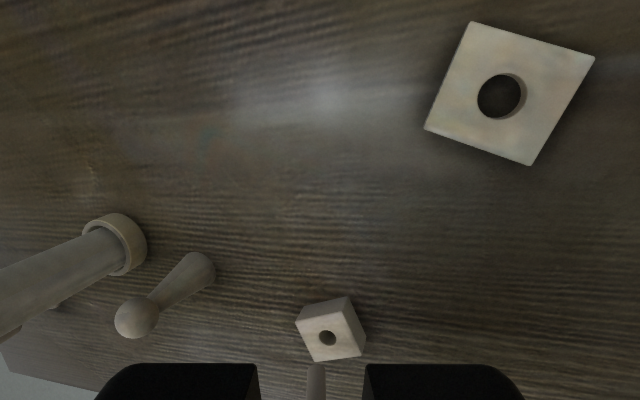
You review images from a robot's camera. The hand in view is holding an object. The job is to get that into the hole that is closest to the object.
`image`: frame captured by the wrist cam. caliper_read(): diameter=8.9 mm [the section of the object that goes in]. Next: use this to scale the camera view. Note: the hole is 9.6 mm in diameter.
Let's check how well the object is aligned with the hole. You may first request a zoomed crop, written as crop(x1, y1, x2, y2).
crop(270, 290, 380, 400)
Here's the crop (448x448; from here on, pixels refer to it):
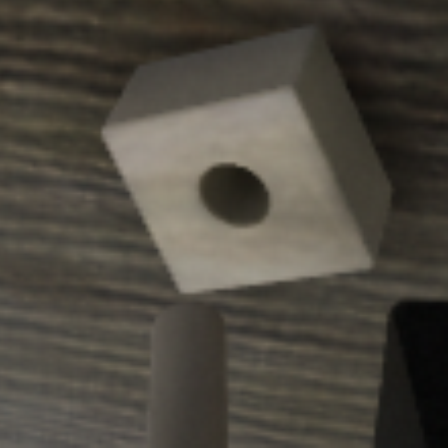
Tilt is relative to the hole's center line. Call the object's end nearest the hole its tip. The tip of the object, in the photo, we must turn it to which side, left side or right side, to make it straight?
right
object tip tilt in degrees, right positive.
-16
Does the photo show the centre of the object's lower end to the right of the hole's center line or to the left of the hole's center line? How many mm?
0.7 mm right
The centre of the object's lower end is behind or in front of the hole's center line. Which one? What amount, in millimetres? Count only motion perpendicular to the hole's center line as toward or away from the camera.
0.5 mm in front
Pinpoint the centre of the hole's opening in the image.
(234, 197)
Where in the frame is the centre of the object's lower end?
(189, 326)
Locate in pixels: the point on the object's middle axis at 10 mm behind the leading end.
(187, 399)
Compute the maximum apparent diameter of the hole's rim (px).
74
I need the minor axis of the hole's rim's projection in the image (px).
55
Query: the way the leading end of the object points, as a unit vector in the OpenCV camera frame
[0.01, -0.33, 0.94]
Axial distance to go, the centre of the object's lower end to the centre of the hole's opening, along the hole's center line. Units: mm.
22.7 mm
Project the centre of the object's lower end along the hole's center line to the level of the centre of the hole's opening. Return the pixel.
(240, 196)
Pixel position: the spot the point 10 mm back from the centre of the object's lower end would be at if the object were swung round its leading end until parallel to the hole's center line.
(162, 395)
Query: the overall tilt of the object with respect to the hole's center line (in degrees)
17
